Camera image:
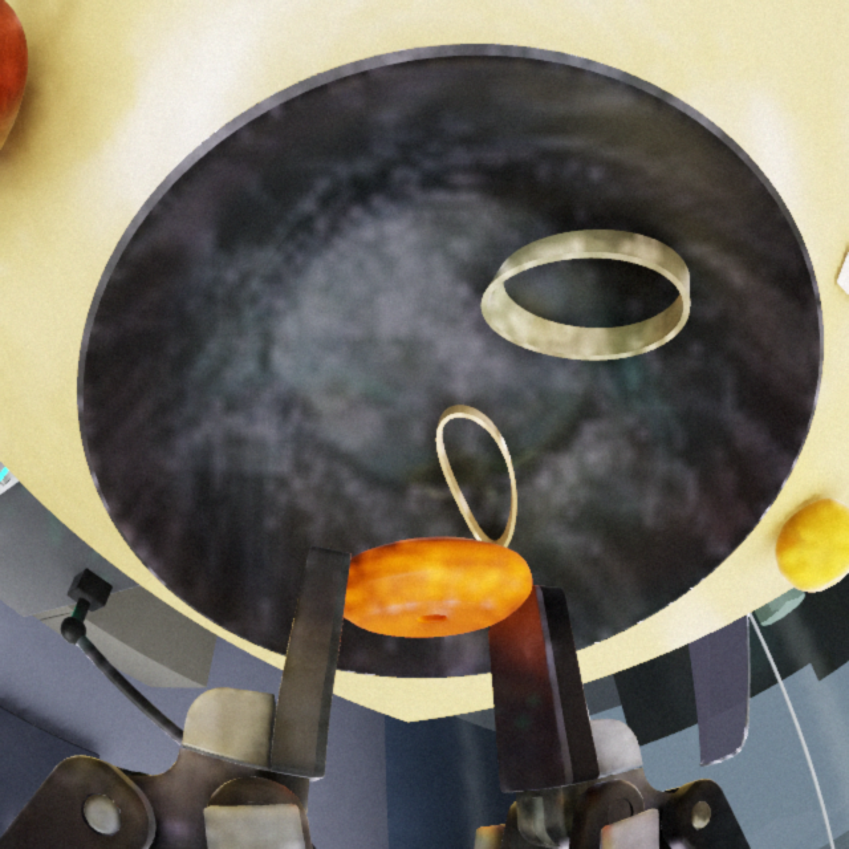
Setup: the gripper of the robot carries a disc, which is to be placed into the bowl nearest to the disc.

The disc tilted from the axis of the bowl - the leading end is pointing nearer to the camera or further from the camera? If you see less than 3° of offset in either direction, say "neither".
Nearer
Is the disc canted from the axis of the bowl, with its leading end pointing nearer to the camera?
Yes
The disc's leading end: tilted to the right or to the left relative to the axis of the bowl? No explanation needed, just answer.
Right
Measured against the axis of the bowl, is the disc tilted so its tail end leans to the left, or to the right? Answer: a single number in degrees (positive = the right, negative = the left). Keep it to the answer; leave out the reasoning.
-2
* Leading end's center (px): [430, 566]
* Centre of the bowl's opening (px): [489, 543]
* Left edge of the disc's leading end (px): [351, 571]
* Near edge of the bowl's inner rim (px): [442, 57]
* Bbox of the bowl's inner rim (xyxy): [86, 59, 818, 673]
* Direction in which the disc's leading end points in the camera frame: [-0.05, -0.74, 0.67]
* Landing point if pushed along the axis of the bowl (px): [429, 549]
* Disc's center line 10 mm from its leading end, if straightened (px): [433, 609]
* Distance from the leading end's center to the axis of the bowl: 12.5 mm
